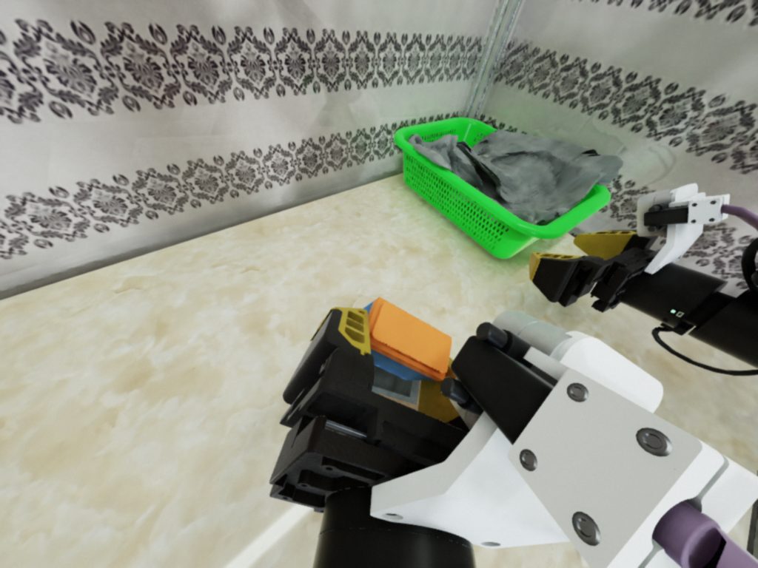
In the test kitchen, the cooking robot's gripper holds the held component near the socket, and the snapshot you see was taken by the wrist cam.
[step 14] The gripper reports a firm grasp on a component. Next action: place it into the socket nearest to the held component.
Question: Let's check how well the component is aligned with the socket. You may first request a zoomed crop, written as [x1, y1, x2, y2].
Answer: [230, 260, 410, 440]
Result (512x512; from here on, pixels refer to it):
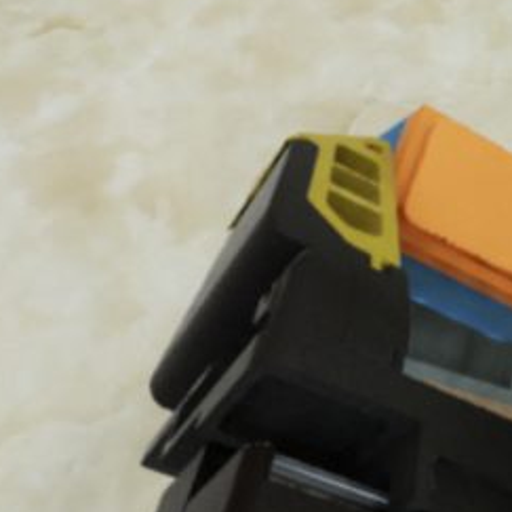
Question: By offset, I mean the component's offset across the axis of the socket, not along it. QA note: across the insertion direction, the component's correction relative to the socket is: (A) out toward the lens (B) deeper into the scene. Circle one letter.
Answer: A
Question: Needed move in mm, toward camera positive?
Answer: 2.8 mm
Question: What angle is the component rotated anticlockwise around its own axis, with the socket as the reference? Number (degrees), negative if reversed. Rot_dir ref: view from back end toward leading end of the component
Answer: -6
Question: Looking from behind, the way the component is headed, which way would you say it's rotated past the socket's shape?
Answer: Clockwise.
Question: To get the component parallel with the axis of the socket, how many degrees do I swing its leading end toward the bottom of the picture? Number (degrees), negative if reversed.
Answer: -1
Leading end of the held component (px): (428, 246)
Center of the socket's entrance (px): (425, 293)
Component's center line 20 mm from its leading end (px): (460, 238)
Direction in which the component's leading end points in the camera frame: [-0.43, 0.36, 0.83]
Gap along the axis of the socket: 1.4 mm
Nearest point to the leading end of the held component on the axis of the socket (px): (427, 293)
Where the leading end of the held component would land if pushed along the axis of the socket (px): (426, 247)
